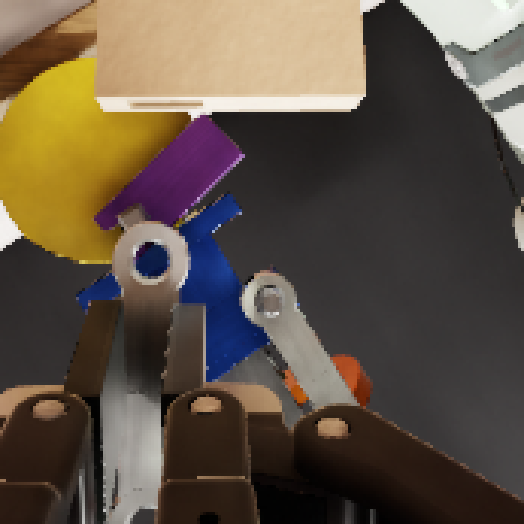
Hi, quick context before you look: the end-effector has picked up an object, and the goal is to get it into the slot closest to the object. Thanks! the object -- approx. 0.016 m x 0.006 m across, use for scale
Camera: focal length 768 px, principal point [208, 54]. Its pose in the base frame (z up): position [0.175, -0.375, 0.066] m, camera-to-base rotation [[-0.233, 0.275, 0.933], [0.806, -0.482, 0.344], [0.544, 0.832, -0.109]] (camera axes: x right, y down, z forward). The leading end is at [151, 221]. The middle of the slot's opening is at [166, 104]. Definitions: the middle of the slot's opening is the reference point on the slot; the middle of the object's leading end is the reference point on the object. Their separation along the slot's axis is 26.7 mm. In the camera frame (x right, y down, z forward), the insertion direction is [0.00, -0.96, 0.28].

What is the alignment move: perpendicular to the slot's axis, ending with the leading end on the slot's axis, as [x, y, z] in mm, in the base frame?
[3.5, 2.9, 1.9]
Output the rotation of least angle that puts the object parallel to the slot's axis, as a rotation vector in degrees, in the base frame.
[1, -5, -3]
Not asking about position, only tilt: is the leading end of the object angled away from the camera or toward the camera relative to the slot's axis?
Toward
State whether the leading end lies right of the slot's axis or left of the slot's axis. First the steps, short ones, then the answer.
Leading end at [151, 221], slot at [166, 104]
Gap along the axis ≈ 26.7 mm
Pushed straight in, it lands at [153, 100]
Its miss has a component of 12.5 px left
Scale that way ≈ 4.4 px/mm
Offset = 12.5 / 4.4 = 2.8 mm
=> Left
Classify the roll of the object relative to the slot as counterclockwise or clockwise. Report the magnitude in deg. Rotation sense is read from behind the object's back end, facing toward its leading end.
Clockwise, 1 degree
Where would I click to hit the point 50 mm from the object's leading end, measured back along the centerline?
[149, 473]
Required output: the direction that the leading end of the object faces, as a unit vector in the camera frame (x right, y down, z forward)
[0.00, -0.98, 0.18]
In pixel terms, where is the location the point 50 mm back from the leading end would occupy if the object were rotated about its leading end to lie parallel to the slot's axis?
[147, 481]
